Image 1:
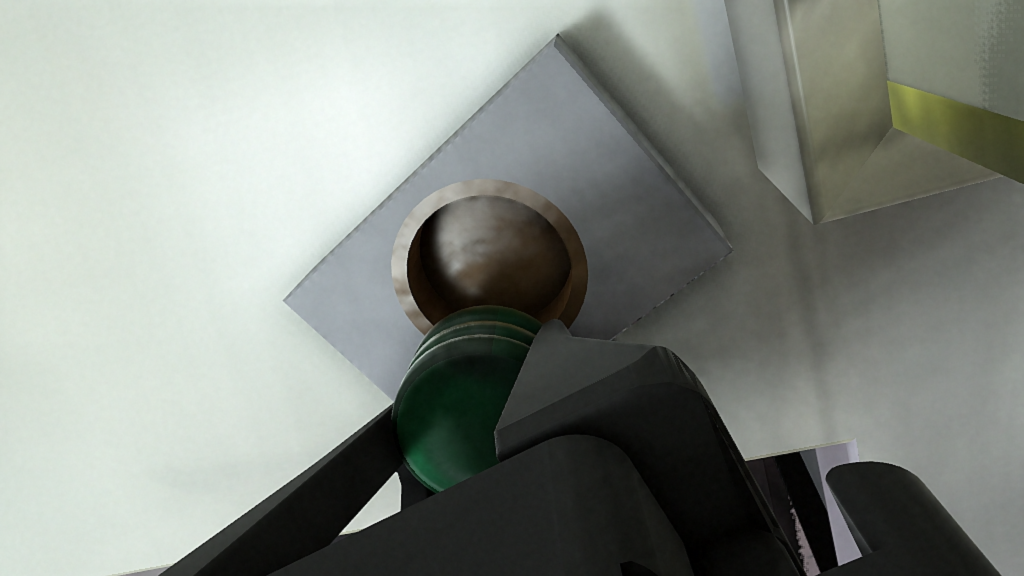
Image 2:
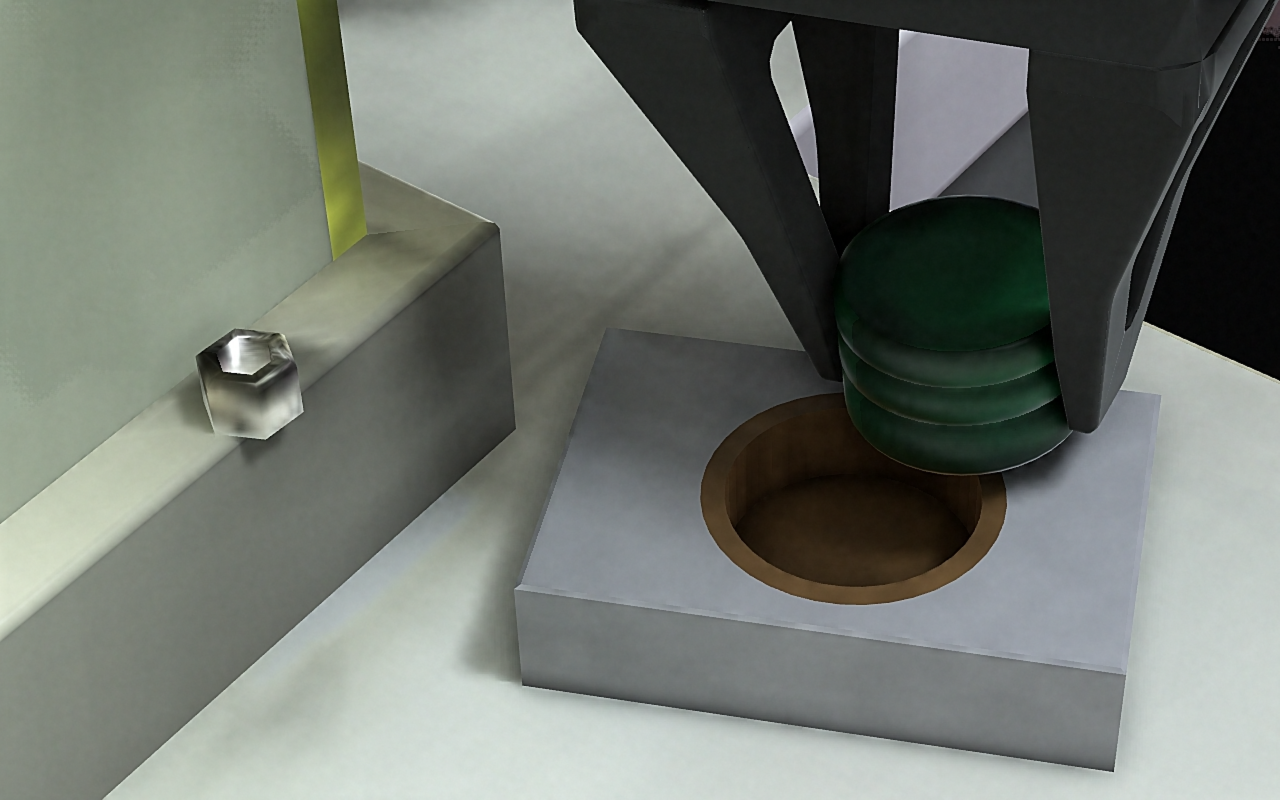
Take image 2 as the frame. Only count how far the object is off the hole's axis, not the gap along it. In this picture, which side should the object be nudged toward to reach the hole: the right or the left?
It should be nudged toward the left.

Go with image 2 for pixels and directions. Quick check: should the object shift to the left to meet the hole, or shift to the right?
It should shift to the left.

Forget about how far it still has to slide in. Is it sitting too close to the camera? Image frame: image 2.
No

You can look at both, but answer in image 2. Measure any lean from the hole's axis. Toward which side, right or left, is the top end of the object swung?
left
